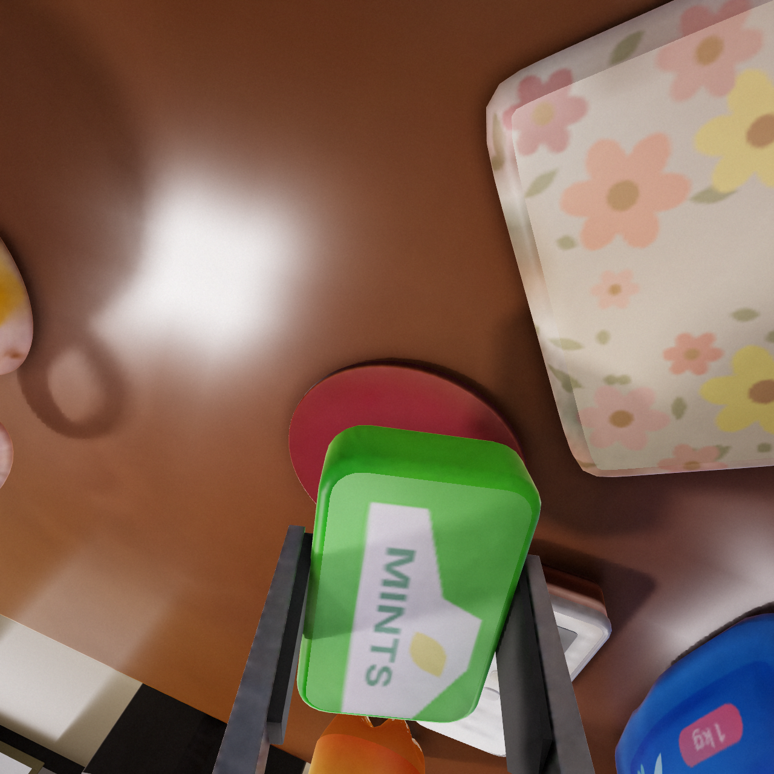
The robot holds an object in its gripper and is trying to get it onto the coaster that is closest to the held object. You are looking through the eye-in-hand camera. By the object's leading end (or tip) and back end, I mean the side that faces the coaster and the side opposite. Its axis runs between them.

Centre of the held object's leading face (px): (405, 557)
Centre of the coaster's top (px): (400, 472)
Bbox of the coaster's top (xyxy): [287, 365, 527, 556]
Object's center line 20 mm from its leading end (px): (408, 613)
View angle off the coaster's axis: 45 deg
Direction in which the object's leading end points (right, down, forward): [0.00, -0.38, 0.93]
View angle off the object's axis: 42 deg
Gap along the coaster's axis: 41.2 mm
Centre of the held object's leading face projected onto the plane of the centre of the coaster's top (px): (433, 465)

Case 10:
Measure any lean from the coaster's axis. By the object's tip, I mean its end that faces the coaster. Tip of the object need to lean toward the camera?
Yes

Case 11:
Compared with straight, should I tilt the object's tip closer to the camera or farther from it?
Closer to the camera.

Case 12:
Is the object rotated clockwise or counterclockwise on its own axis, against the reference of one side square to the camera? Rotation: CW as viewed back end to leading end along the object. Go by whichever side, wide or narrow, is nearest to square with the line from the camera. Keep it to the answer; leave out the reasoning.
Clockwise

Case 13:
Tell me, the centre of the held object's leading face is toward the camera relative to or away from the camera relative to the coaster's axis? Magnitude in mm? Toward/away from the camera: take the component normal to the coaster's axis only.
Toward, 9.2 mm

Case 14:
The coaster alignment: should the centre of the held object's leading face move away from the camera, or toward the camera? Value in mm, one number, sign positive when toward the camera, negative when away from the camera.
-9.2

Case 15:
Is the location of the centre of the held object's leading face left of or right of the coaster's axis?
Right
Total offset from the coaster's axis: 13.9 mm
